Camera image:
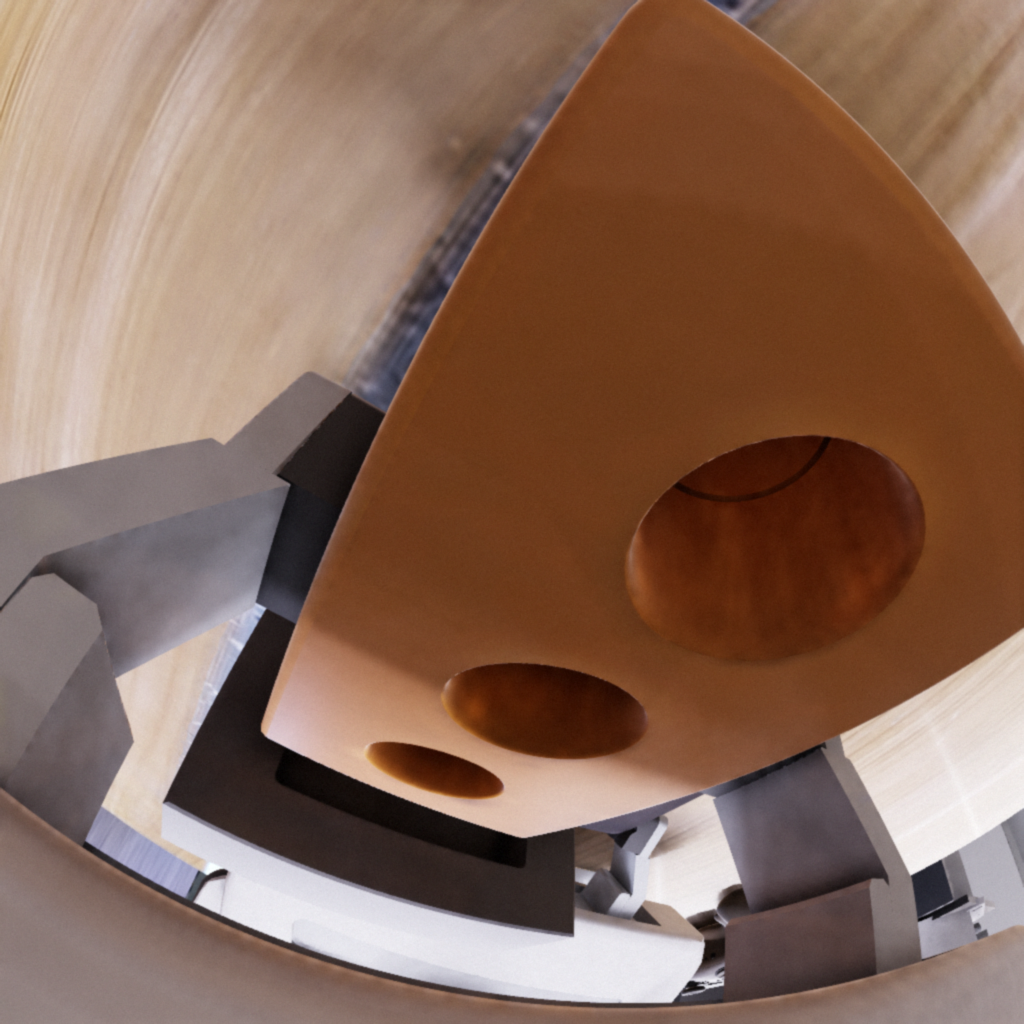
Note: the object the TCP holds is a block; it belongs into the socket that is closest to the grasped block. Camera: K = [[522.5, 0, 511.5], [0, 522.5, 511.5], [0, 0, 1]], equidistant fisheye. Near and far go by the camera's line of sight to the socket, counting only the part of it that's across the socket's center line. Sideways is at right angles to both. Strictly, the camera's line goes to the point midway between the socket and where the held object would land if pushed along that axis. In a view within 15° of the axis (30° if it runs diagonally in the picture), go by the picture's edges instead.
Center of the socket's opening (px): [423, 751]
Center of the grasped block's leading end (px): [425, 707]
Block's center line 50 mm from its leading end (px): [576, 579]
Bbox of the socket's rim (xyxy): [272, 629, 533, 869]
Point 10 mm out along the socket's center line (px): [445, 732]
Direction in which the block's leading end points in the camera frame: [-0.49, 0.59, 0.64]
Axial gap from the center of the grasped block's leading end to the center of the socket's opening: 15 mm
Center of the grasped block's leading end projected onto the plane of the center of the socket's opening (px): [395, 737]
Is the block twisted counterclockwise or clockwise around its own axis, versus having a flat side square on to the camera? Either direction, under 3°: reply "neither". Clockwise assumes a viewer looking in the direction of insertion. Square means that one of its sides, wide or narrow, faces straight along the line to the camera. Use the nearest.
Counterclockwise
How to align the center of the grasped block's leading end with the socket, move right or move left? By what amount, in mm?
Right, 6 mm
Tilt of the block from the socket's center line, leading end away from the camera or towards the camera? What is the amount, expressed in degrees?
Away, 11°
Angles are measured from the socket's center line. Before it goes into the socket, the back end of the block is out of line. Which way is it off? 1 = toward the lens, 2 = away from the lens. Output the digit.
1
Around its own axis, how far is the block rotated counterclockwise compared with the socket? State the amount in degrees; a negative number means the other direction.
-1
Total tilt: 12°
